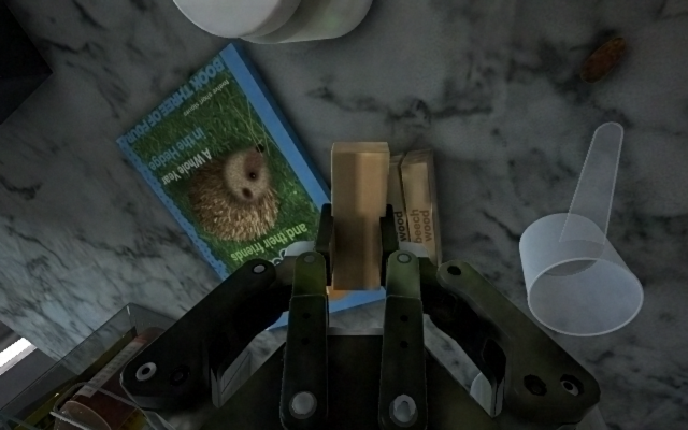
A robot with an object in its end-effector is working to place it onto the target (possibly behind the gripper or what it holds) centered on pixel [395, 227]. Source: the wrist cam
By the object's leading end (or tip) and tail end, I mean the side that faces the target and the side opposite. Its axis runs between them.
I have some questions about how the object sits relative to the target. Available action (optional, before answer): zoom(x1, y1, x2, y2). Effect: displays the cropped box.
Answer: zoom(170, 0, 520, 350)
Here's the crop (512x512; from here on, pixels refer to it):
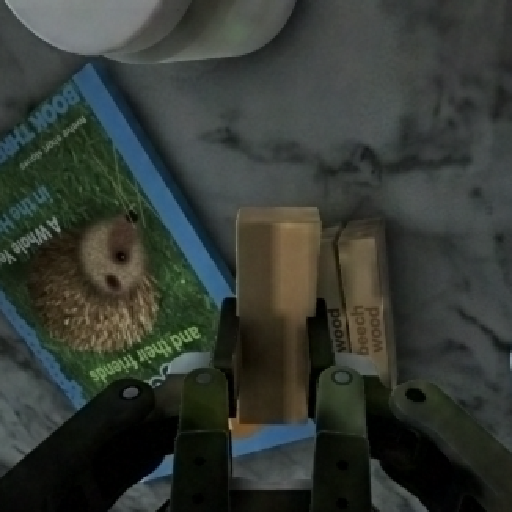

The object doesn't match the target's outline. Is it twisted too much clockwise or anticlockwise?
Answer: clockwise

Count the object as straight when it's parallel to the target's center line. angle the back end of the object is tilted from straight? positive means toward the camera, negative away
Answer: +5°

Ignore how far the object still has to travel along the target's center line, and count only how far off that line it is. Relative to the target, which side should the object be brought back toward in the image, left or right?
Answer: Right

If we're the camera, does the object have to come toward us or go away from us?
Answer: away from us

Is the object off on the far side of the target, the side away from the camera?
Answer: No
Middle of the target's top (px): [329, 331]
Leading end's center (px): [275, 312]
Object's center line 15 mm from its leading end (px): [275, 333]
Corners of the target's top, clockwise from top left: [294, 246], [333, 242], [360, 407], [325, 407]
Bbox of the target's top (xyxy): [294, 242, 360, 407]
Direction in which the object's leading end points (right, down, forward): [0.04, -0.47, 0.88]
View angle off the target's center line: 31°
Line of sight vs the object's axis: 28°
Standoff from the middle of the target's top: 25.9 mm
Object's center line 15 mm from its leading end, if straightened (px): [263, 333]
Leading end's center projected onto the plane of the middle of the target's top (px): [292, 282]
